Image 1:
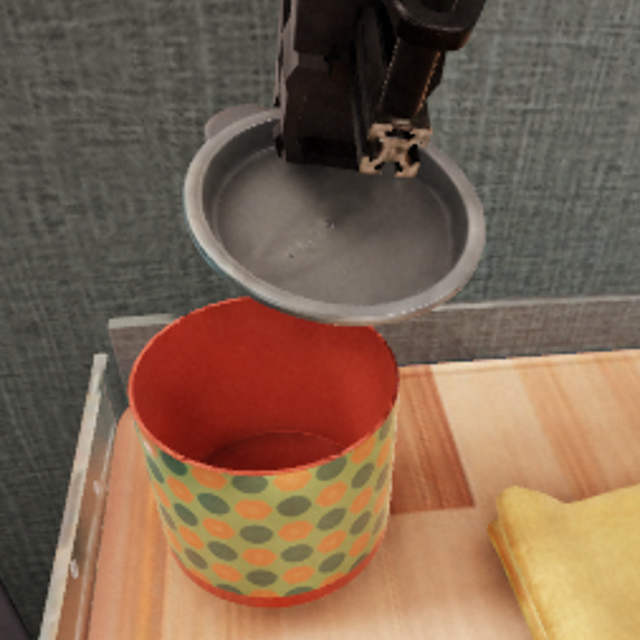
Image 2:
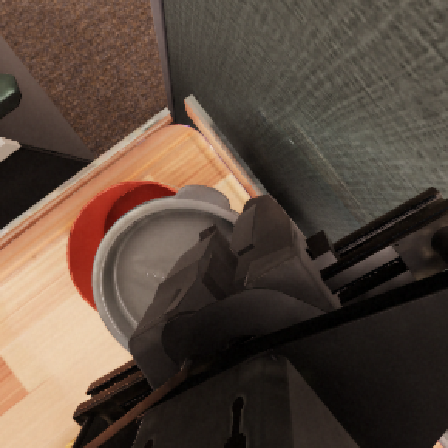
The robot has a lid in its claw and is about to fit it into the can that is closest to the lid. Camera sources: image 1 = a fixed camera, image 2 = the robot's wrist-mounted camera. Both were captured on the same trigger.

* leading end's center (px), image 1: [335, 224]
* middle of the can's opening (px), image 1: [266, 372]
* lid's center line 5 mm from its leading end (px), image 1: [338, 207]
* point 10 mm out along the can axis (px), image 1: [263, 339]
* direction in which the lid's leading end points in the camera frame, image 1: [-0.17, 0.52, 0.84]
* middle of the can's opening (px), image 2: [138, 251]
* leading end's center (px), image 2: [187, 280]
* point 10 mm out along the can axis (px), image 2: [134, 255]
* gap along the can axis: 29.7 mm
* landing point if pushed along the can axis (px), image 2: [190, 262]
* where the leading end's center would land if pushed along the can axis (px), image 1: [335, 328]

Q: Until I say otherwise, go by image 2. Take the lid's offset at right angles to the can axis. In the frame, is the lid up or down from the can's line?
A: It's down from the line in the frame.

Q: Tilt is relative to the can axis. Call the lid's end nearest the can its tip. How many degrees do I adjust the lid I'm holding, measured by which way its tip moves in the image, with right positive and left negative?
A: -8°

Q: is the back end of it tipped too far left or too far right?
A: left

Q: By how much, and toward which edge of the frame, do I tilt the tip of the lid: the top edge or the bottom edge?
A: 13° toward the bottom edge

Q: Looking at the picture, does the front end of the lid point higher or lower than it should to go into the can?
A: higher
